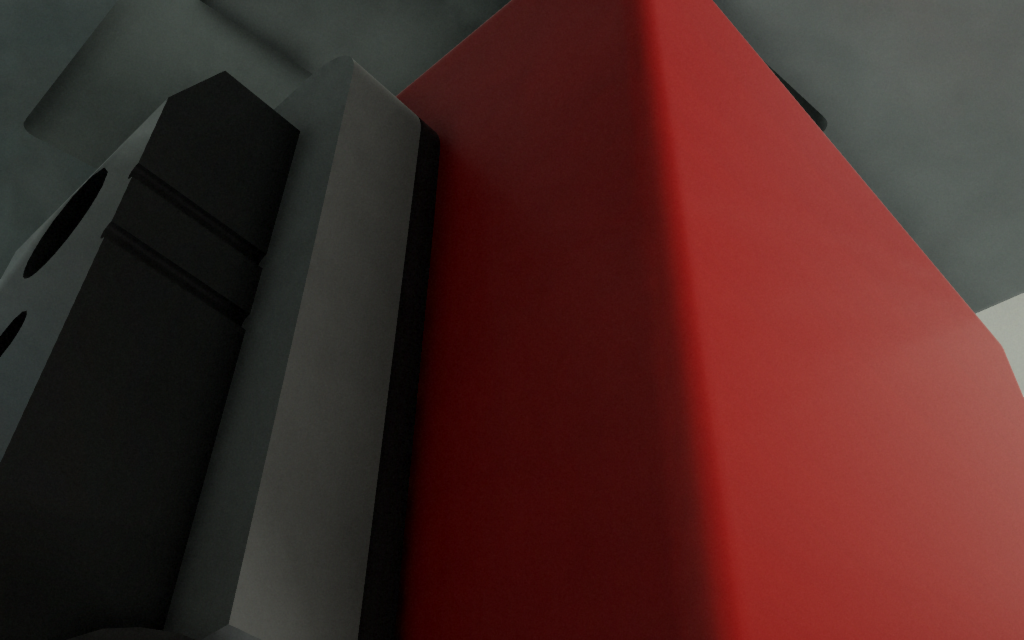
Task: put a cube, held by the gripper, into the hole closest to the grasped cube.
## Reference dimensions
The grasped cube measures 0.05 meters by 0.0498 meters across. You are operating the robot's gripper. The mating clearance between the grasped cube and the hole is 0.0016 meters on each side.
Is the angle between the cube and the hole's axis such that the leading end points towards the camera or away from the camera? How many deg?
away, 9.0 degrees
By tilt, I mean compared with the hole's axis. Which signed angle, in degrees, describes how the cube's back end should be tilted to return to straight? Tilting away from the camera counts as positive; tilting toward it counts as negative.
+9.0°
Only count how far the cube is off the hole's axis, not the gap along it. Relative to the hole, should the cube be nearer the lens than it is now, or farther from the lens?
Nearer
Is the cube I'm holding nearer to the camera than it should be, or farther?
It's farther than it should be.
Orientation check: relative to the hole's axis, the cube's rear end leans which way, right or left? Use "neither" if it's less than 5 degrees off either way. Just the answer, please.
neither
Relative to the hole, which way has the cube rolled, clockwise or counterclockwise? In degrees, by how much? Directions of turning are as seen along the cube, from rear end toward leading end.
clockwise, 3.7 degrees
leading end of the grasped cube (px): (576,321)
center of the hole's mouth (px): (420,127)
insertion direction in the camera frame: [0.02, -0.81, 0.58]
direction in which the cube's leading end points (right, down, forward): [0.03, -0.71, 0.70]
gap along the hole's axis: 20.1 mm
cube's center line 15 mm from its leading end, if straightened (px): (579,487)
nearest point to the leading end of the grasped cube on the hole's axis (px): (402,303)
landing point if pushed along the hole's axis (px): (573,145)
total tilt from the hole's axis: 9.0 degrees
